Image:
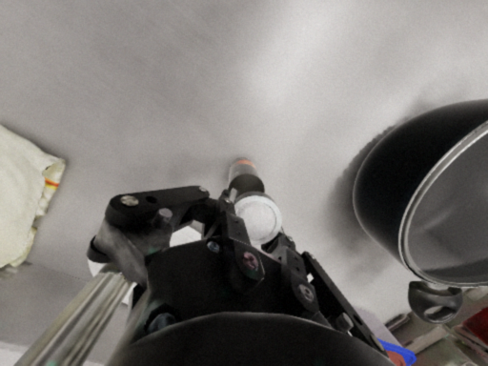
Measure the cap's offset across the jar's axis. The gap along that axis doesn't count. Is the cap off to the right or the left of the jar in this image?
The right
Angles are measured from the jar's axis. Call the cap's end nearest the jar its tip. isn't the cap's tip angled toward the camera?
no
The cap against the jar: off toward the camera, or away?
away
